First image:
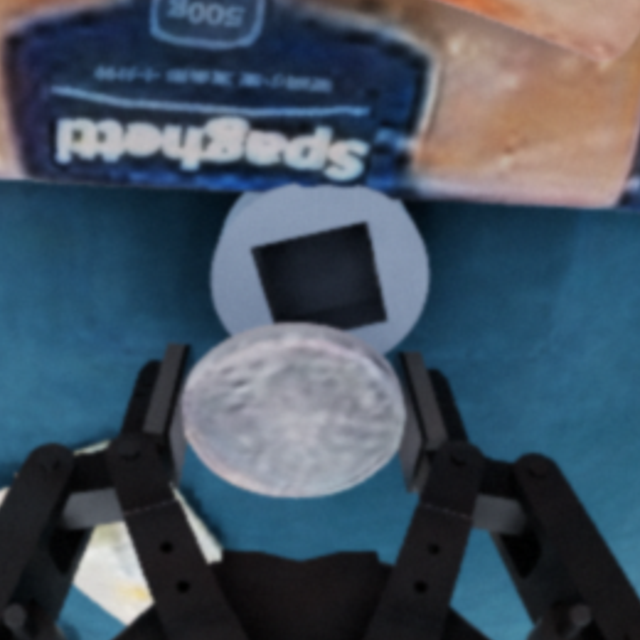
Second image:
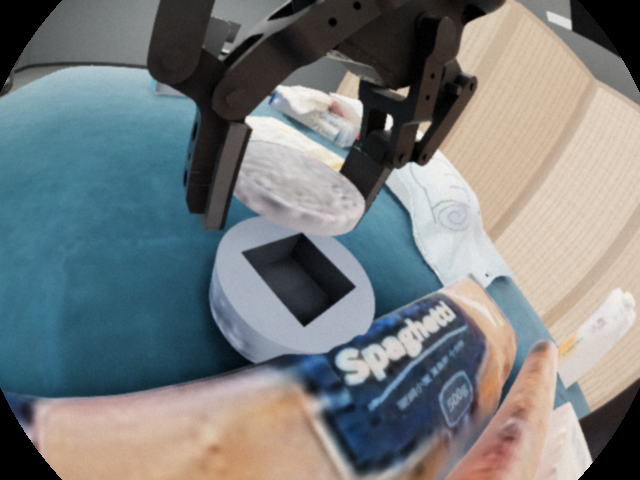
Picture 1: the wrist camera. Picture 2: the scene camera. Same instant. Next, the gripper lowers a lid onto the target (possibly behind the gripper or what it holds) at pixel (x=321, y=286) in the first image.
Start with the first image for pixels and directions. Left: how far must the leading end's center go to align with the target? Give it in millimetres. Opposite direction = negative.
-10.1
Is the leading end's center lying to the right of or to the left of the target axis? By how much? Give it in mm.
10.1 mm left
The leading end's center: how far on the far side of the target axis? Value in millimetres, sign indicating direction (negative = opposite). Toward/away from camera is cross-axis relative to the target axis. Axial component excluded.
32.6
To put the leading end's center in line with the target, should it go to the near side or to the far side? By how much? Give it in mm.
32.6 mm to the near side
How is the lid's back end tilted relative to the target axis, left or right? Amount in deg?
1° left
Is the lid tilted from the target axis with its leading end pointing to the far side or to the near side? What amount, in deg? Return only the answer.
1° to the near side
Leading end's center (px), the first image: [292, 412]
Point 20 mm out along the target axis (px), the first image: [326, 326]
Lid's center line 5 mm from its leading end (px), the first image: [293, 424]
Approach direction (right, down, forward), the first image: [-0.10, -0.37, 0.92]
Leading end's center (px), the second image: [293, 185]
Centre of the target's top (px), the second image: [303, 271]
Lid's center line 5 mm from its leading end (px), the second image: [297, 175]
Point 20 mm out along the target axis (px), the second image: [330, 228]
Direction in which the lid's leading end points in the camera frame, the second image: [-0.44, 0.72, 0.53]
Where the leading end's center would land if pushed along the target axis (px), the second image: [281, 210]
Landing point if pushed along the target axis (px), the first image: [291, 384]
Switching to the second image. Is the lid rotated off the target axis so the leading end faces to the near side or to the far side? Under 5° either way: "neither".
neither
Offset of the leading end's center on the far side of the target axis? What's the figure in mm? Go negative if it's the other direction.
28.8
